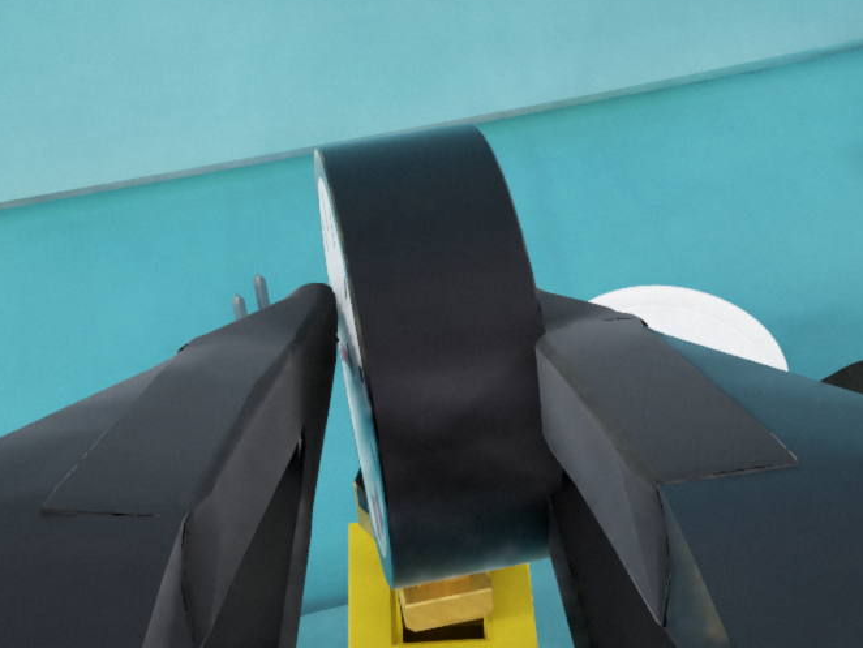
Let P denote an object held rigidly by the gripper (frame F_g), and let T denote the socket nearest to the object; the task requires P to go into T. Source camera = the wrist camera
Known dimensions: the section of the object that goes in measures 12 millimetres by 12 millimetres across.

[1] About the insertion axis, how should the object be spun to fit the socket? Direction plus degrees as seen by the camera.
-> CW 9°
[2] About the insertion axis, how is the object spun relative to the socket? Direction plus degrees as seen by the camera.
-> CCW 9°
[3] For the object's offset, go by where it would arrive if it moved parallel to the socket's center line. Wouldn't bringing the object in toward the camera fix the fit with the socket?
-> No
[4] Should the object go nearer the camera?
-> No
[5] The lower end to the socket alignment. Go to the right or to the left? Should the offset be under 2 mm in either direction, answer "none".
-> none
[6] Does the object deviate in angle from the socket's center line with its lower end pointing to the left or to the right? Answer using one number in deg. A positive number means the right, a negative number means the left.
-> -1
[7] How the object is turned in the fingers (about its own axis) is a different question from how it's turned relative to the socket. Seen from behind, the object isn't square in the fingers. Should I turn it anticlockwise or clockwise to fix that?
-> clockwise
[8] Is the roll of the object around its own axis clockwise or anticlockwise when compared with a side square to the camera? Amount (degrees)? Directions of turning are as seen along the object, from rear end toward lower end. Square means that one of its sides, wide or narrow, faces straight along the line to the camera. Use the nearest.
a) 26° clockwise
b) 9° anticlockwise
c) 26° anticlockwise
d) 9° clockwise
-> b
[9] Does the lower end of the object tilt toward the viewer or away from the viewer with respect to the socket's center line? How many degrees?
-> toward, 2°
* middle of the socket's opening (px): [440, 596]
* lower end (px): [441, 593]
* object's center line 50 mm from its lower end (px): [428, 353]
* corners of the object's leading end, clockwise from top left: [395, 566], [471, 551], [489, 620], [410, 636]
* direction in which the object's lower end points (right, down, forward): [0.05, 0.76, 0.65]
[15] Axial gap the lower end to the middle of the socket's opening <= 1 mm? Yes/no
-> no
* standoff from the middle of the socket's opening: 4 mm
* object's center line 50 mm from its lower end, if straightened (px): [424, 363]
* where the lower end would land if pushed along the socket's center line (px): [442, 608]
